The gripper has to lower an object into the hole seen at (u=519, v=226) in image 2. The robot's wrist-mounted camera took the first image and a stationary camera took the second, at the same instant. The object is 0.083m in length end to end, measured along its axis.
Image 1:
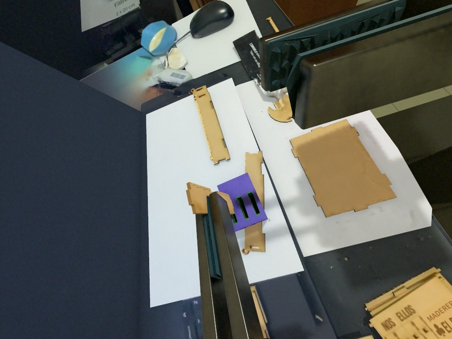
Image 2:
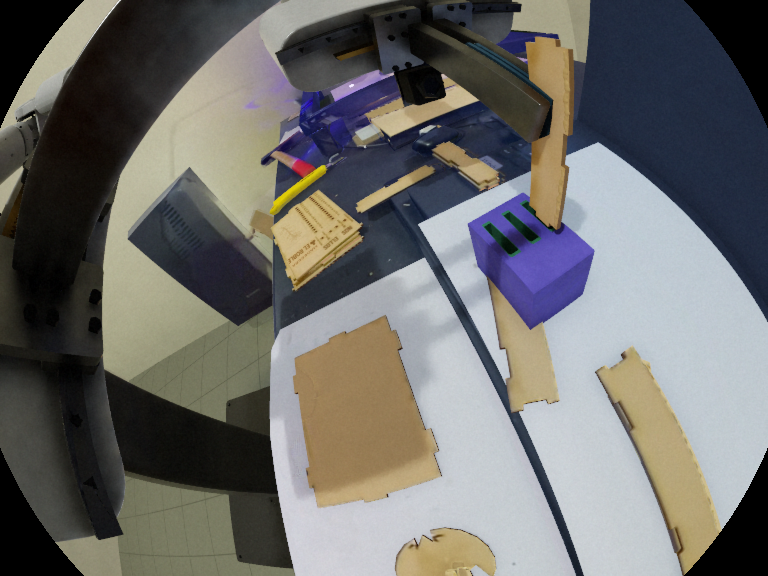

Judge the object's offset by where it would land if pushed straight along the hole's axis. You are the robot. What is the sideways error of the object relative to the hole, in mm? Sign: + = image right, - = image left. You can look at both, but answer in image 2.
+12 mm
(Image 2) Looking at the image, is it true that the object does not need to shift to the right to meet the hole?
Yes
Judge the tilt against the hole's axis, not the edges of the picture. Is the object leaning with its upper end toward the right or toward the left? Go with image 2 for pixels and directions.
Its upper end is leaning toward the right.
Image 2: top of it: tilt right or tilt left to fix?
left
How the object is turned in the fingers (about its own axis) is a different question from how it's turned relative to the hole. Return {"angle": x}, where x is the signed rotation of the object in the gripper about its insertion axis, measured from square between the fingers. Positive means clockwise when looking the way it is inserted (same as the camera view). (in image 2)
{"angle": 4}
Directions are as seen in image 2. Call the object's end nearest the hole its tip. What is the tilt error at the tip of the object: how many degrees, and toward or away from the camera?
4° toward the camera
